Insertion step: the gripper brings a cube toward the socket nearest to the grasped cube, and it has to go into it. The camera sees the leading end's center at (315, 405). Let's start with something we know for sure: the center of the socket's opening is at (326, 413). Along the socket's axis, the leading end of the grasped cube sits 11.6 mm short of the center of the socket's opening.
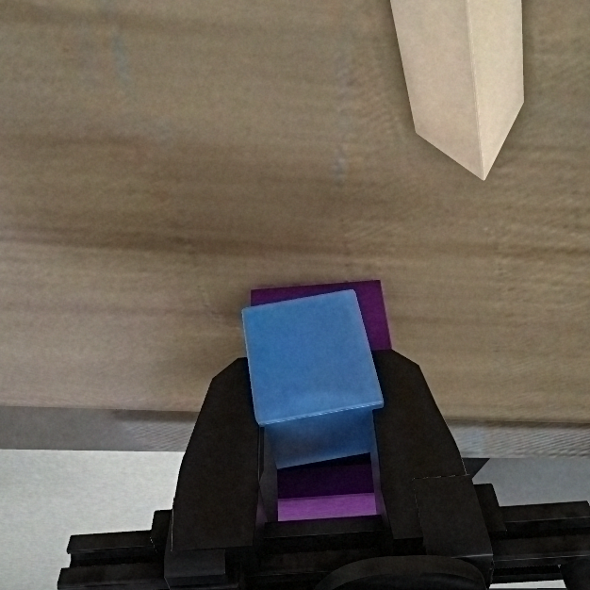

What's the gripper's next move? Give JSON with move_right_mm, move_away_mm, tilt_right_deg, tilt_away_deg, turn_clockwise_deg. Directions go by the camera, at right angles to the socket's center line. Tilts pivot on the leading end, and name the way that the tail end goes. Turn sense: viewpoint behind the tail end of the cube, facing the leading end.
{"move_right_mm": 2.8, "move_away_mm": 3.6, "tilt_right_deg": 1, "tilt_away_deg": 4, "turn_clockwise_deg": 6}
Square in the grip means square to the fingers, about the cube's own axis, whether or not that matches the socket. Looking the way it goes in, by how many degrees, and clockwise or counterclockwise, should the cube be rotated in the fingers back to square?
It should be rotated 6° clockwise back to square.
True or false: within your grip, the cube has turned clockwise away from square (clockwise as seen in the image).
False
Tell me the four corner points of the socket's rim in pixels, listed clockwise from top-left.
(274, 370), (369, 363), (384, 463), (277, 470)
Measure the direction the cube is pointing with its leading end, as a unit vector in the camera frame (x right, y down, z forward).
[0.09, 0.56, 0.82]
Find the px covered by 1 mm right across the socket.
3.6
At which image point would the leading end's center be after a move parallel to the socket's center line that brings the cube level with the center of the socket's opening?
(317, 426)
